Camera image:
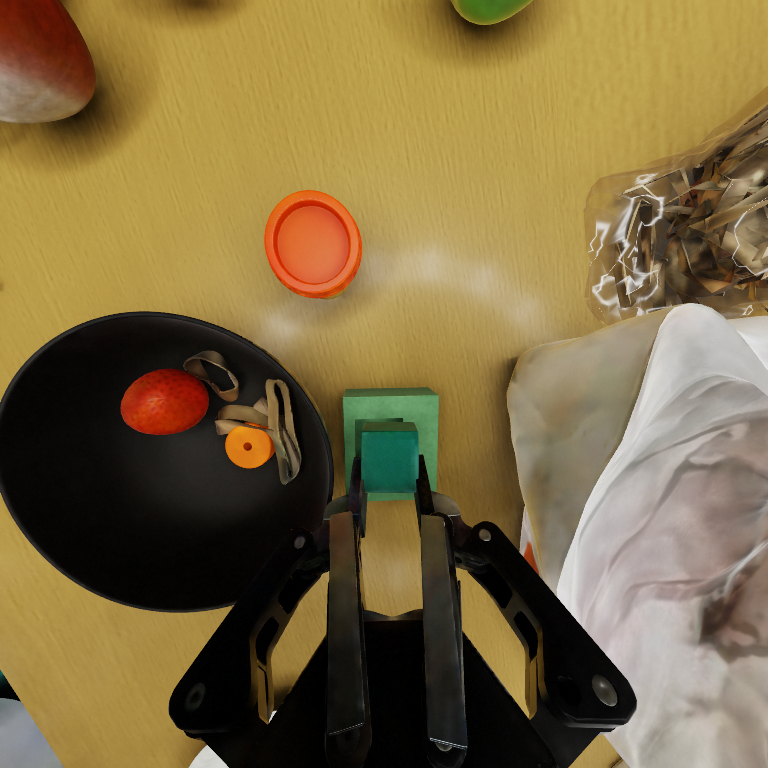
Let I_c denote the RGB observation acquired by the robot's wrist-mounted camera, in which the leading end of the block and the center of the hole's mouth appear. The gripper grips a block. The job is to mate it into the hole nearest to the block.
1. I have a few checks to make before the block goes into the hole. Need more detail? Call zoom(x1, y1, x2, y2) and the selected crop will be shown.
zoom(320, 400, 430, 510)
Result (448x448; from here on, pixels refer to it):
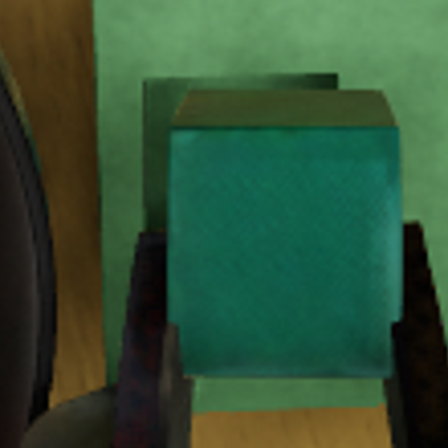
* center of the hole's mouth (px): (242, 179)
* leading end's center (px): (285, 197)
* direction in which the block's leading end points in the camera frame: [0.05, -0.07, 1.00]
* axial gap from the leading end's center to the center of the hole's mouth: 1.70 cm
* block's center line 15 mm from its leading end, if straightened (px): (295, 241)
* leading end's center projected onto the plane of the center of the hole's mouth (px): (277, 157)

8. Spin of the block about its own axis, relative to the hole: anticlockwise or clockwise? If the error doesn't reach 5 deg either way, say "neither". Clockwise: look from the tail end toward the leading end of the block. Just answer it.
neither

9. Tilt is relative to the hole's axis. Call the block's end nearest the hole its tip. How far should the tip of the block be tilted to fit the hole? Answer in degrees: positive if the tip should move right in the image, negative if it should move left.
-6°

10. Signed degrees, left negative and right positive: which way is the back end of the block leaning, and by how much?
-6°

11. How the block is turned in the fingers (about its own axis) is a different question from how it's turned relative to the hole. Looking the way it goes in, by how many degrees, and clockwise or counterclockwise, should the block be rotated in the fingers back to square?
It should be rotated 3° counterclockwise back to square.

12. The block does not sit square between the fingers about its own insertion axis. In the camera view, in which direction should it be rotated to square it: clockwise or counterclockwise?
Counterclockwise

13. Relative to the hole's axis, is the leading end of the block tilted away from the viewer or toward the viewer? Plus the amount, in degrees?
6 deg away

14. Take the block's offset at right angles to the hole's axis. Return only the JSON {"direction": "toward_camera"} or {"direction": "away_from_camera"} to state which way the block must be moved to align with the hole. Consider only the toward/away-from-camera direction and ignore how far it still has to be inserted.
{"direction": "away_from_camera"}

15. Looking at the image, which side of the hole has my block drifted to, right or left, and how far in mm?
Right, 6.5 mm

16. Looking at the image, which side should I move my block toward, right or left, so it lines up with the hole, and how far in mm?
Left, 6.5 mm
